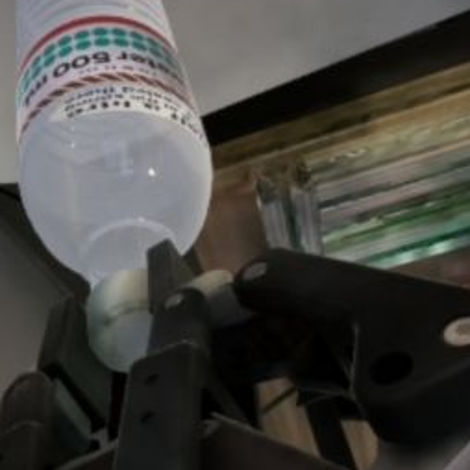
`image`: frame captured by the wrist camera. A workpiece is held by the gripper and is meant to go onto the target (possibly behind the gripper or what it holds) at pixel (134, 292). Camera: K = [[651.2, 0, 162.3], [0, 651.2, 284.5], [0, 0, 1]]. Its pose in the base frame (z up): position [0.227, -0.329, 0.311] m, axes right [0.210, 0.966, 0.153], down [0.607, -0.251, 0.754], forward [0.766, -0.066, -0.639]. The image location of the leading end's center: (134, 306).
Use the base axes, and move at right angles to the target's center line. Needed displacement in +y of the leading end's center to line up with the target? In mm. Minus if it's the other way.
0.8
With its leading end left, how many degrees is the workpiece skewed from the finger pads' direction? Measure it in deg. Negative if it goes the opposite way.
-1
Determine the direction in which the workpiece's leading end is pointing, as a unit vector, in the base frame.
[0.16, -0.04, -0.99]
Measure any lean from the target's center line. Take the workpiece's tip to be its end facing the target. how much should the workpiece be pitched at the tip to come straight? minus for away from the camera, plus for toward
+10°
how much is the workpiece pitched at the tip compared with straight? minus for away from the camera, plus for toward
-10°
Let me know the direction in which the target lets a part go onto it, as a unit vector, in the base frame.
[0.00, 0.00, -1.00]
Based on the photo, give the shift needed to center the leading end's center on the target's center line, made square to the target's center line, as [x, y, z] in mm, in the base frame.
[-1.9, 0.8, 0.0]
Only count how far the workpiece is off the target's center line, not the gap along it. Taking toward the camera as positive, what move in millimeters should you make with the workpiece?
2.0 mm
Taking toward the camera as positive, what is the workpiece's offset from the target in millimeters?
-2.0 mm
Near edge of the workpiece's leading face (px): (128, 268)
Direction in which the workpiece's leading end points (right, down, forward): [-0.16, -0.63, 0.76]
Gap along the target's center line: 3.1 mm
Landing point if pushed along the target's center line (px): (133, 297)
